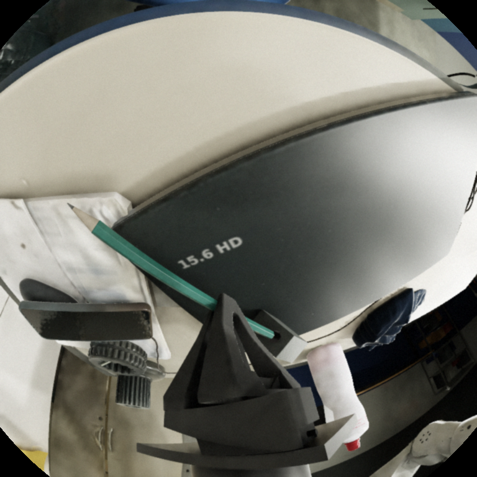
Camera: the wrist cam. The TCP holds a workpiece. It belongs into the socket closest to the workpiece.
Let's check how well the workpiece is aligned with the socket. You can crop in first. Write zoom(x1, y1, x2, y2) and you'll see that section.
zoom(230, 280, 330, 380)
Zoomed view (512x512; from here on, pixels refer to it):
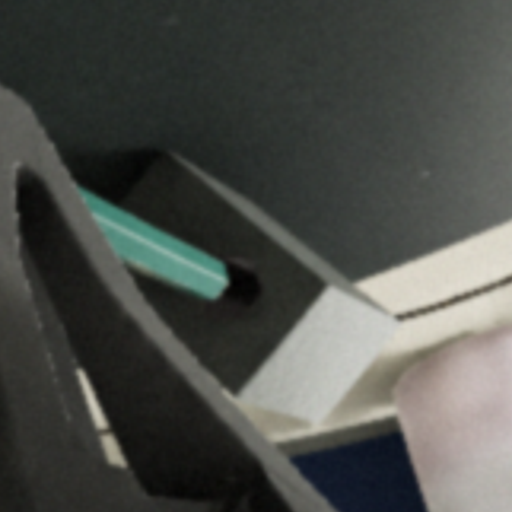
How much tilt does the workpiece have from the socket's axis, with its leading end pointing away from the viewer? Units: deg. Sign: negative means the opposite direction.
-0.1
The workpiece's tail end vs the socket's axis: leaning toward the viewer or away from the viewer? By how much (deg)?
away, 0.1°
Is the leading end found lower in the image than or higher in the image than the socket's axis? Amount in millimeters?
lower, 0.3 mm
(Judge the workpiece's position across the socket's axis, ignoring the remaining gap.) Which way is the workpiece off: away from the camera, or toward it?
toward
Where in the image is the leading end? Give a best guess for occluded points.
(212, 281)
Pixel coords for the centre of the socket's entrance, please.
(229, 287)
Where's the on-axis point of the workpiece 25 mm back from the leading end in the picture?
(133, 243)
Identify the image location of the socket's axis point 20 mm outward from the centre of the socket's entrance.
(172, 260)
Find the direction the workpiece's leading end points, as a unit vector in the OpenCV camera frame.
[0.60, 0.57, 0.56]
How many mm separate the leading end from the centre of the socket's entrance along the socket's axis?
8.9 mm
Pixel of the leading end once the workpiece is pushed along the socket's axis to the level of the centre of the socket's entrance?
(236, 292)
